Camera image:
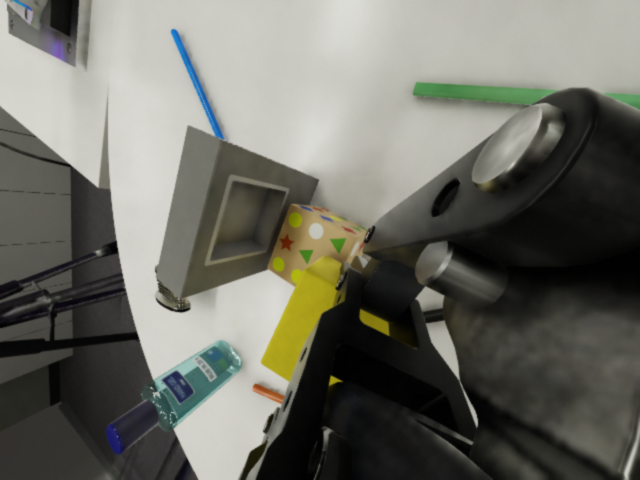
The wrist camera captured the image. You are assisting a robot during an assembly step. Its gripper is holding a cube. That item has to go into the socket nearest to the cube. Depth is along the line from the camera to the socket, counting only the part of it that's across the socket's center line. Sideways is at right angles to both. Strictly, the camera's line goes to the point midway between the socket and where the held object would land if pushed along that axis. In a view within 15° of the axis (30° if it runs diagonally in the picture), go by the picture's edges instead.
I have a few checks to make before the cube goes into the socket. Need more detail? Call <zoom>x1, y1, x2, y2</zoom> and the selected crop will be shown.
<zoom>80, 100, 420, 440</zoom>
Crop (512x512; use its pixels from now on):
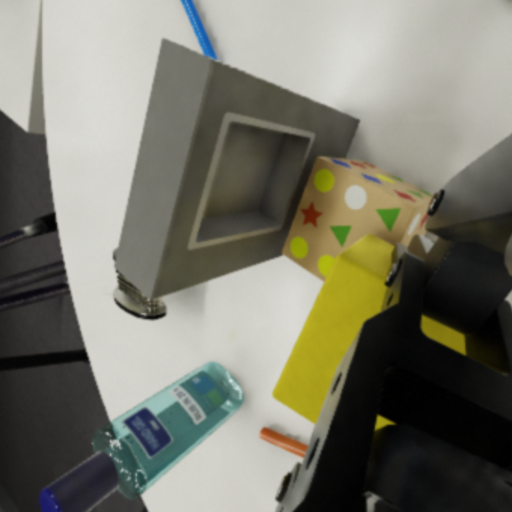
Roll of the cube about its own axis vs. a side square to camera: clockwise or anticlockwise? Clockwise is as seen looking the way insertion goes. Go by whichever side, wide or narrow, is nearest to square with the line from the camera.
Anticlockwise
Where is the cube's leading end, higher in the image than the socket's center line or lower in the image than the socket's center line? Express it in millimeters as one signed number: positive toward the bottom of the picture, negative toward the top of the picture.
23.9
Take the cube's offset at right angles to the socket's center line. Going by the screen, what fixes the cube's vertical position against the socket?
Bring it higher
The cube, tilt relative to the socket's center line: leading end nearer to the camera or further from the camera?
Nearer
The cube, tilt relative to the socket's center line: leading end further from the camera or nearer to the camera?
Nearer
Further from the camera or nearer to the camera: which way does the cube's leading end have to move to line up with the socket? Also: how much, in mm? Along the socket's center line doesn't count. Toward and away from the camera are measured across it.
Further, 2.4 mm
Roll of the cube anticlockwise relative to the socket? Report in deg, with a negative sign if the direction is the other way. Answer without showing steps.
-8
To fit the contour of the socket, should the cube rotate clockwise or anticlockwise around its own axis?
Anticlockwise
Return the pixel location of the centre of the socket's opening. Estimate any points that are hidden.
[259, 184]
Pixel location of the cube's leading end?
[327, 299]
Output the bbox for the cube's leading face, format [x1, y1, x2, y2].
[268, 232, 368, 397]
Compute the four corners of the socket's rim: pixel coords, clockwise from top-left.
[229, 120], [311, 137], [279, 225], [195, 243]
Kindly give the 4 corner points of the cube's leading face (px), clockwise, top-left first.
[336, 253], [368, 232], [322, 327], [268, 397]
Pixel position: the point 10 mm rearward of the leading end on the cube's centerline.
[351, 313]
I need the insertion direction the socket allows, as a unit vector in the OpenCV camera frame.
[-0.83, -0.46, 0.33]
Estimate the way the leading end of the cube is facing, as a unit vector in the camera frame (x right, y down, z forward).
[-0.88, -0.44, 0.16]
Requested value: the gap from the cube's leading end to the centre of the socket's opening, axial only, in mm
56.1 mm
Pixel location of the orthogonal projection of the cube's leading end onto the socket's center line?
[363, 246]
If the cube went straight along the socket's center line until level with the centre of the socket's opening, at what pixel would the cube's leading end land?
[224, 227]
